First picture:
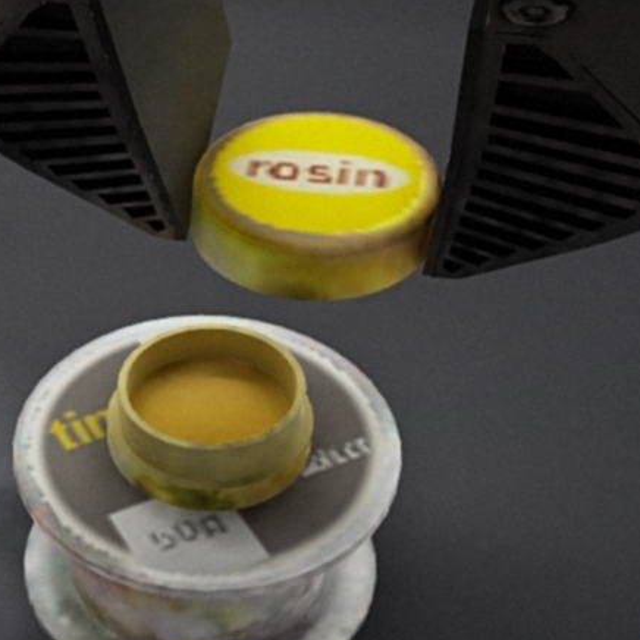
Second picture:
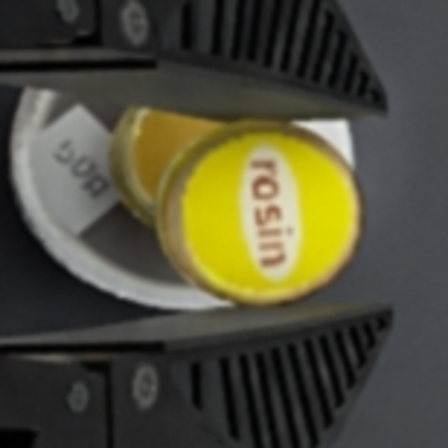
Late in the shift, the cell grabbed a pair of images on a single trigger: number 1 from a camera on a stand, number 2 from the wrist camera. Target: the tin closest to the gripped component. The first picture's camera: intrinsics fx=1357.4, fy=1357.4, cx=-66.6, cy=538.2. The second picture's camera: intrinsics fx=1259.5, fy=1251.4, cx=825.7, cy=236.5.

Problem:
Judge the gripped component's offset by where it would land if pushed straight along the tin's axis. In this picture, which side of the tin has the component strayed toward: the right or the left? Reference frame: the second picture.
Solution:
It has strayed toward the right.
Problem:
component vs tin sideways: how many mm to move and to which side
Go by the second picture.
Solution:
2.9 mm, left
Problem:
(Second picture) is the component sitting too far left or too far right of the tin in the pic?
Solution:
too far right
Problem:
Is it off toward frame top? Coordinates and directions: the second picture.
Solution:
No
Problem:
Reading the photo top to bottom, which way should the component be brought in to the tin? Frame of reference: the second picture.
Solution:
Toward the top
